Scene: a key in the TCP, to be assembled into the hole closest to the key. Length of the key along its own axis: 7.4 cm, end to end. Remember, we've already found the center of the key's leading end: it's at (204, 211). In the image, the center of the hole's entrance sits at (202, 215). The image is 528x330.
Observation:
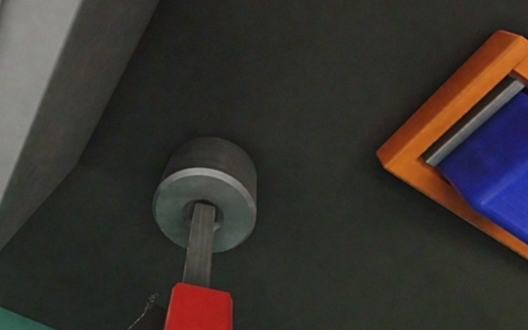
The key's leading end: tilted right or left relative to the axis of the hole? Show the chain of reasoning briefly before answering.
Leading end at (204, 211)
50 mm back along its center line: (191, 318)
If it were straight, that would be at (179, 321)
The difference has a component of 10.6 px right
At about 3.57 px/mm, that's 10.6 / 3.57 = 3.0 mm
Its tail end leans asin(3.0 / 50) = 3° that way, so its leading end points left
=> left
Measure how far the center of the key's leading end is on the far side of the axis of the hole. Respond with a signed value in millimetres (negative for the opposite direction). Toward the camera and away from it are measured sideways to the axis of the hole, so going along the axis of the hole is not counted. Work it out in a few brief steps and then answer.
Leading end at (204, 211), hole at (202, 215)
Gap along the axis ≈ 2.4 mm
Pushed straight in, it lands at (204, 208)
Its miss has a component of 8.3 px toward the camera
Scale that way ≈ 1.94 px/mm
Offset = 8.3 / 1.94 = 4.3 mm
=> -4.3
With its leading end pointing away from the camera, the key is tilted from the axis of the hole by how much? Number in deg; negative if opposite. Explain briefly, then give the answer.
Leading end at (204, 211)
50 mm back along its center line: (191, 318)
If it were straight, that would be at (179, 321)
The difference has a component of 5.0 px toward the camera
At about 2.36 px/mm, that's 5.0 / 2.36 = 2.1 mm
Its tail end leans asin(2.1 / 50) = 2° that way, so its leading end points away from the camera
=> 2
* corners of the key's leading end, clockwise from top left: (196, 201), (215, 205), (211, 221), (192, 217)
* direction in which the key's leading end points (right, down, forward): [0.08, -0.40, 0.91]
